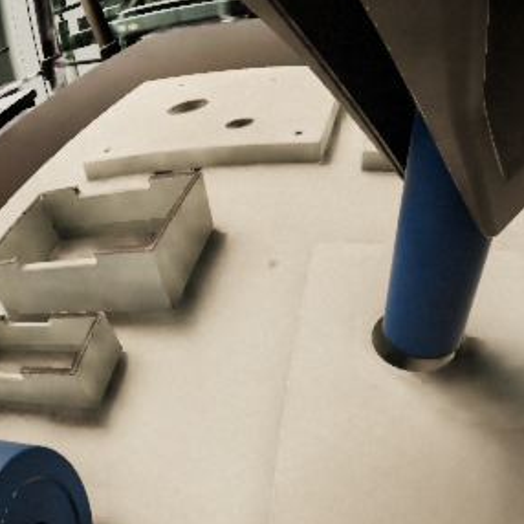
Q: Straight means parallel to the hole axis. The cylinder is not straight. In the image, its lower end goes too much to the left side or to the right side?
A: left

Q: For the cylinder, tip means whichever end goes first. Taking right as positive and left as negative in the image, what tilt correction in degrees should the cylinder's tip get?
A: 3.5°

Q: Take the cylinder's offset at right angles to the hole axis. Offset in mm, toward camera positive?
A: 0.9 mm

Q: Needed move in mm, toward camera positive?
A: -0.9 mm

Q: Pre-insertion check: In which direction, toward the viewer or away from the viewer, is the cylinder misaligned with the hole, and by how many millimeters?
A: Toward the viewer, 0.9 mm

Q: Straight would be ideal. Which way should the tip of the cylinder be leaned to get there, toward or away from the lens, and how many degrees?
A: Away from the lens, 4.6°

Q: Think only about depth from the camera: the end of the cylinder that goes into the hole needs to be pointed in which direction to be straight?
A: Away from the camera

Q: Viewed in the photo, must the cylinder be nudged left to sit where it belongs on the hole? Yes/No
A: Yes
